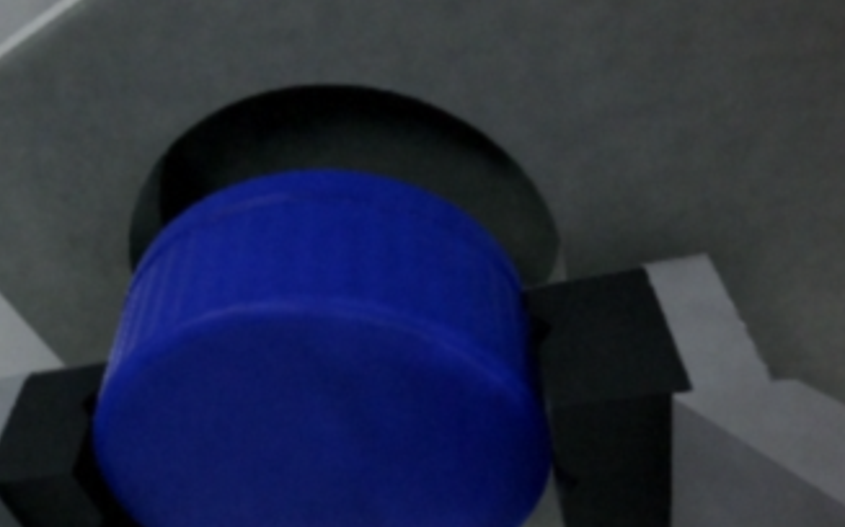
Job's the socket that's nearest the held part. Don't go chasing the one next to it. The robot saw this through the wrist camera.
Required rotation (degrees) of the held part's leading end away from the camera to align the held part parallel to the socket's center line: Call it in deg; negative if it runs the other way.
1

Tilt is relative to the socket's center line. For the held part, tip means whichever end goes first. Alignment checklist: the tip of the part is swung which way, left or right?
left

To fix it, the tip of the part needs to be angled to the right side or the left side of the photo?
It needs to be angled to the right side.

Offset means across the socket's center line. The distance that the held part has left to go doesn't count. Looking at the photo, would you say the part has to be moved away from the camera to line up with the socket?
No

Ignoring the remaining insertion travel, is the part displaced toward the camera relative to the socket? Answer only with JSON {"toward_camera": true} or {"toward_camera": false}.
{"toward_camera": false}

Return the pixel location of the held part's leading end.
[322, 340]

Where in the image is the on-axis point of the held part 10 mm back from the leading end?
[316, 411]

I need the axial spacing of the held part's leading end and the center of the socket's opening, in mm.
4.8

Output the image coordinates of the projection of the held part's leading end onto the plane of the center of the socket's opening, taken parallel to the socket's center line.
[329, 312]

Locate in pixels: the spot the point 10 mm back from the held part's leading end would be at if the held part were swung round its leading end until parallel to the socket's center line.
[304, 408]
